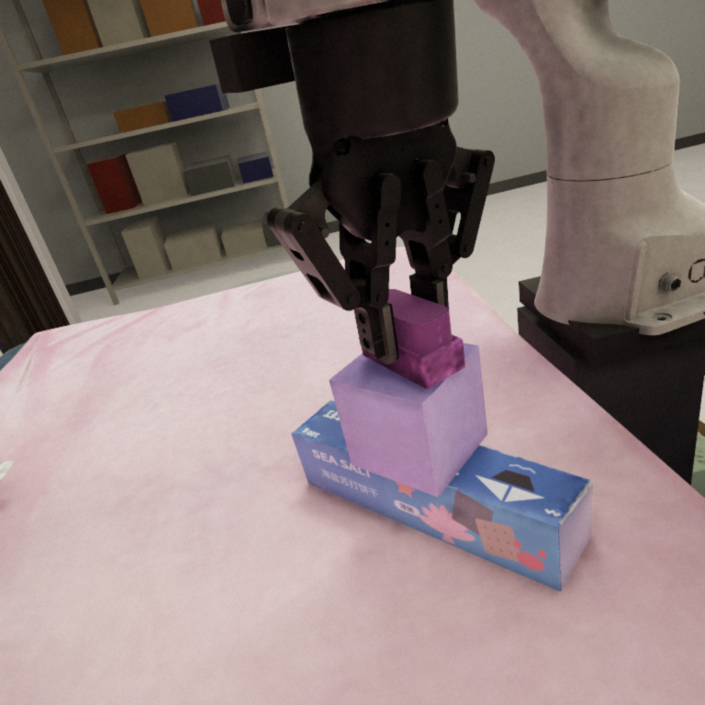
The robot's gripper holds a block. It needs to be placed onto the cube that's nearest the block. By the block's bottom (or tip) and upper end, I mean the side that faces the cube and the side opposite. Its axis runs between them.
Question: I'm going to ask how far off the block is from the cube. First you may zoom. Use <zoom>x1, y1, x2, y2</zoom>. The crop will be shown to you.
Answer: <zoom>250, 250, 540, 540</zoom>
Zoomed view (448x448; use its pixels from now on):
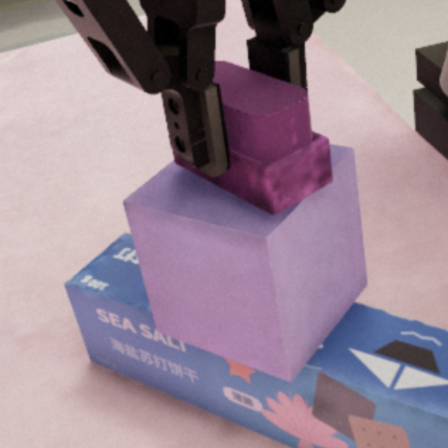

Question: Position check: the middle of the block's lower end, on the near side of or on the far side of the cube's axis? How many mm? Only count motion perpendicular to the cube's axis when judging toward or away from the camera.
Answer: 4.8 mm to the near side

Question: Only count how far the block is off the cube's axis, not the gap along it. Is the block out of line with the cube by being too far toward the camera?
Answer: Yes

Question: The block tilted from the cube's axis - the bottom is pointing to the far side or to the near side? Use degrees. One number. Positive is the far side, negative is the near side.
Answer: +1

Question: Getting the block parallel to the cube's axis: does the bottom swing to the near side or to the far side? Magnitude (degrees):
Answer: 1° to the near side

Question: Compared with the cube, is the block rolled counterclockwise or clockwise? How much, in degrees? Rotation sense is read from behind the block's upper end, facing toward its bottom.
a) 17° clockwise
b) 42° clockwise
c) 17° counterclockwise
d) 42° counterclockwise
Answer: a

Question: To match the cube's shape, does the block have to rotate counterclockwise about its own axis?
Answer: Yes

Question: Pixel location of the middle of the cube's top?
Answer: [239, 173]

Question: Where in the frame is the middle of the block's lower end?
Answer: [249, 171]

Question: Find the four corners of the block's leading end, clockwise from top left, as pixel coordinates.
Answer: [173, 162], [229, 133], [335, 180], [274, 216]

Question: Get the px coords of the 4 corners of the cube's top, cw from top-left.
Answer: [119, 200], [217, 123], [358, 146], [266, 237]

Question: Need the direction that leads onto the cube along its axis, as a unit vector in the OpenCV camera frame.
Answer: [0.19, 0.87, 0.46]

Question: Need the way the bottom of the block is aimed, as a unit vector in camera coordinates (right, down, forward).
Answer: [0.18, 0.86, 0.48]

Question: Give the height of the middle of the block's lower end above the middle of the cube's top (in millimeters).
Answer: 2.8

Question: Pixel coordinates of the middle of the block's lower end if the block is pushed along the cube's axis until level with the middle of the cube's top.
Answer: [250, 177]
